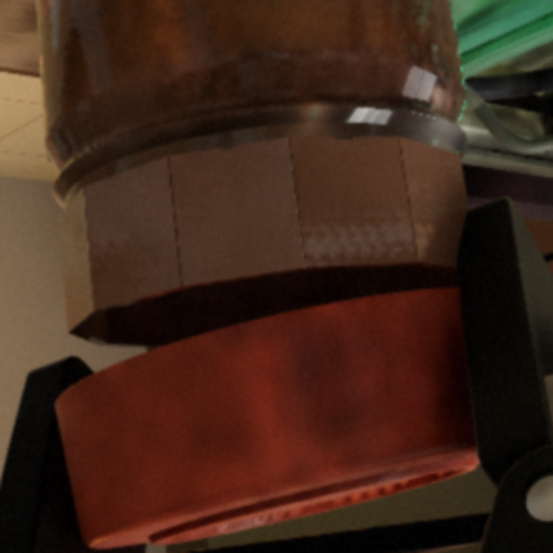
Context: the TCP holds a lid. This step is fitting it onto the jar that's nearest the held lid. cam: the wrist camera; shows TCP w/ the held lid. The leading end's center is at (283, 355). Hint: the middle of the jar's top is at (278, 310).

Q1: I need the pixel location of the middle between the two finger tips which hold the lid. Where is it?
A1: (295, 317)
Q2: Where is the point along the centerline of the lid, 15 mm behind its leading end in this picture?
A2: (311, 477)
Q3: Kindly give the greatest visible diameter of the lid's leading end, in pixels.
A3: 465 px
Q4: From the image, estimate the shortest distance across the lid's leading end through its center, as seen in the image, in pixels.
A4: 74 px
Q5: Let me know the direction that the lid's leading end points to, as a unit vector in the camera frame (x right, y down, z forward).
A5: [-0.23, -0.93, 0.28]
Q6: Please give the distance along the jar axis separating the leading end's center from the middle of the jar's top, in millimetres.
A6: 5.0 mm
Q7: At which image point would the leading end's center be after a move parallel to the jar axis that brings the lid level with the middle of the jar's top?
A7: (278, 315)
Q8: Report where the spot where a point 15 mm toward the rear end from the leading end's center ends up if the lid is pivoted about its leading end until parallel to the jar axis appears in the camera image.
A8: (299, 479)
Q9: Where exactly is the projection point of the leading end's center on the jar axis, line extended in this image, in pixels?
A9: (283, 351)
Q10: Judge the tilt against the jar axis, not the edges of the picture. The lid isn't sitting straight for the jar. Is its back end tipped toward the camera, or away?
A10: Toward
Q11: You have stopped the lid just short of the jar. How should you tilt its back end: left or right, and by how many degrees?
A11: Left, 6°
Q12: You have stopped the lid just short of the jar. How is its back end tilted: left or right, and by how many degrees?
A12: Right, 6°
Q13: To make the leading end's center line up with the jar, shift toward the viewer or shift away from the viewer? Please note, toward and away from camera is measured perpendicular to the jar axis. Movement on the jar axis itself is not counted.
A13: Toward
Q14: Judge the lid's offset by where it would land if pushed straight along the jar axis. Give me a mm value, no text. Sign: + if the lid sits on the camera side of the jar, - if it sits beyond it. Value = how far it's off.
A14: -3.8
